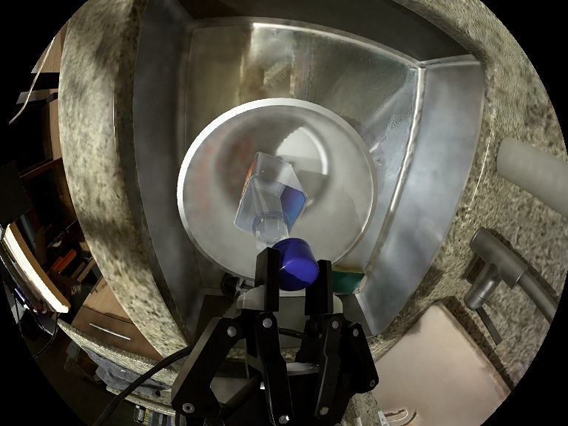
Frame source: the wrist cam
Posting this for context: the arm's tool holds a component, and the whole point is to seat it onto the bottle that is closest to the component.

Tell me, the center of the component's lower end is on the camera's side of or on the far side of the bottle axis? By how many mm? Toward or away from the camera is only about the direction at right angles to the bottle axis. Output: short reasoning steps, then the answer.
Leading end at (289, 255), bottle at (272, 243)
Gap along the axis ≈ 11.2 mm
Pushed straight on, it lands at (288, 246)
Its miss has a component of 4.7 px away from the camera
Scale that way ≈ 1.06 px/mm
Offset = 4.7 / 1.06 = 4.4 mm
Final answer: 4.4 mm to the far side
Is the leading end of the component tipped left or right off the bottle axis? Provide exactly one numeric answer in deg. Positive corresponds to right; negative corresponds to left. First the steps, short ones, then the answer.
Leading end at (289, 255)
20 mm back along its center line: (296, 276)
If it were straight, that would be at (293, 275)
The difference has a component of 3.3 px right
At about 1.58 px/mm, that's 3.3 / 1.58 = 2.1 mm
Its back end leans asin(2.1 / 20) = 6° that way, so its leading end points left
Final answer: -6
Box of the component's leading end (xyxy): [267, 237, 310, 271]
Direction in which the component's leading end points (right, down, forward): [-0.20, -0.49, 0.85]
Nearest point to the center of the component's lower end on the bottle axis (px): (273, 252)
